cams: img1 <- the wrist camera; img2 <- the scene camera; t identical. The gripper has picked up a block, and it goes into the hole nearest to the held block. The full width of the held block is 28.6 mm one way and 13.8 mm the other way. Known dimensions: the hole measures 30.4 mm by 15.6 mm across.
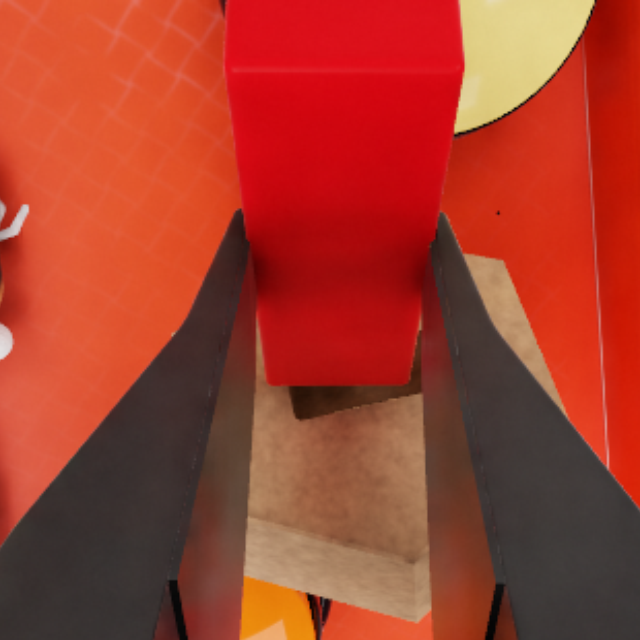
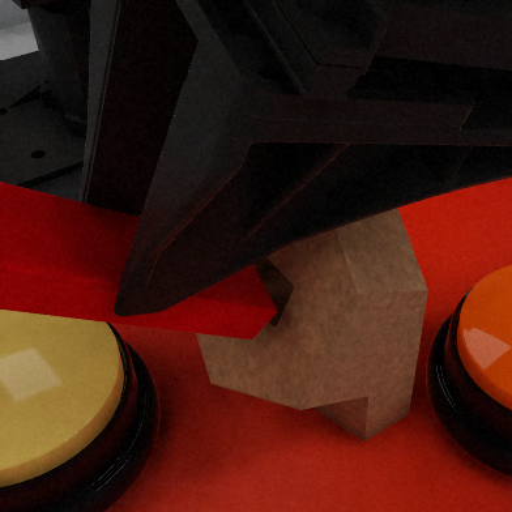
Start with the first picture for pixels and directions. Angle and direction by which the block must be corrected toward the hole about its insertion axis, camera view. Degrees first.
12° counterclockwise
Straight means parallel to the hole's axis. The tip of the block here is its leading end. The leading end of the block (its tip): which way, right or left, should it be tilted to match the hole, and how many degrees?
Right, 4°
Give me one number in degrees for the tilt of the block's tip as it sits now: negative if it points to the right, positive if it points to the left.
+4°
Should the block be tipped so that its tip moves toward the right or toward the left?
Its tip should move toward the right.
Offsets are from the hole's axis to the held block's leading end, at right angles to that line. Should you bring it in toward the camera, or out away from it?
In toward the camera
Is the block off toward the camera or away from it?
away
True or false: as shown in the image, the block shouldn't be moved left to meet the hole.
True
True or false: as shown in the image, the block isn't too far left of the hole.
False
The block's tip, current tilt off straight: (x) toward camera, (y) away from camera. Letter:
y
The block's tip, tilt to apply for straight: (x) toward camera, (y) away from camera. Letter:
x
